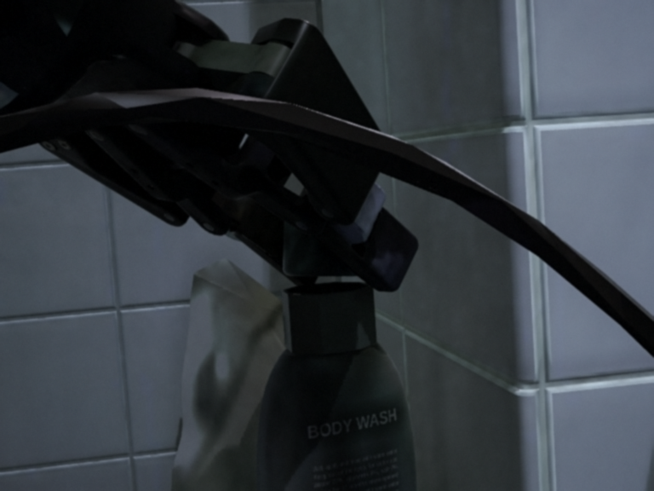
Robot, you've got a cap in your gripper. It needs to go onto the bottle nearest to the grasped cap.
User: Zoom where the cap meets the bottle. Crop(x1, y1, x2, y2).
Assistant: crop(210, 160, 430, 380)
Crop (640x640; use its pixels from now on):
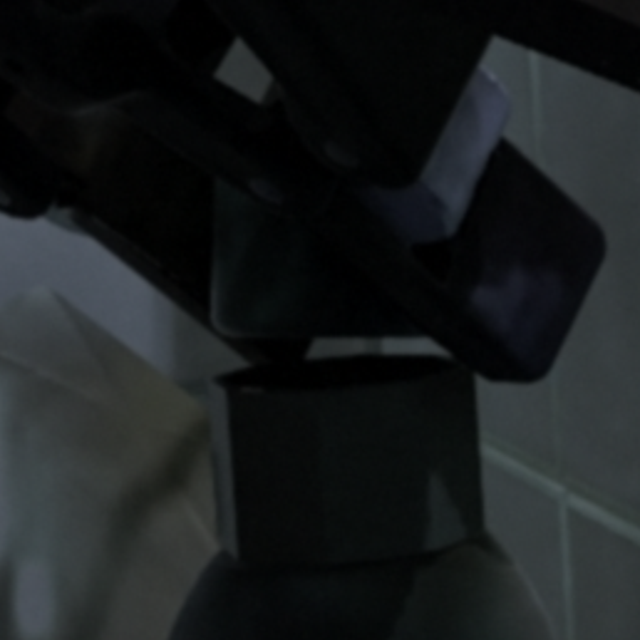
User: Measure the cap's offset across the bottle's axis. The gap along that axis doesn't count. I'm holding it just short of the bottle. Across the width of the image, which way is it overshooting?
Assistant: To the right.
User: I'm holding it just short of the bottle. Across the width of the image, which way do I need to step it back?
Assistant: To the left.
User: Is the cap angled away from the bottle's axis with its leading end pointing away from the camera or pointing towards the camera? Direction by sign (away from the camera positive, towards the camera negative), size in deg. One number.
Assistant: -6
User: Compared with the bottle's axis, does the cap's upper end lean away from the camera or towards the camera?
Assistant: Away
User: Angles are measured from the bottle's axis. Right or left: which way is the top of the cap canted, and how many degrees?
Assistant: Right, 5 degrees
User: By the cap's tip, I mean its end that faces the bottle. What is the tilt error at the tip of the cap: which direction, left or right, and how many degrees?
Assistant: Left, 5°
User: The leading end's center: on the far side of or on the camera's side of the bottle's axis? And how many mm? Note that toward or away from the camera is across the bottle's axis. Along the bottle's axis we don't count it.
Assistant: Can't tell exactly from this view: somewhere between 2 mm to the far side and 12 mm to the far side. A closer look or another angle would help.
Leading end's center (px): (365, 337)
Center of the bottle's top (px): (337, 371)
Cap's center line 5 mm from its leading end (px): (366, 295)
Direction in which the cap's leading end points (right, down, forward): [-0.02, 1.00, -0.01]
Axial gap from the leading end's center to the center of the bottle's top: 3 mm
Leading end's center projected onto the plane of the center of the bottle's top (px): (367, 364)
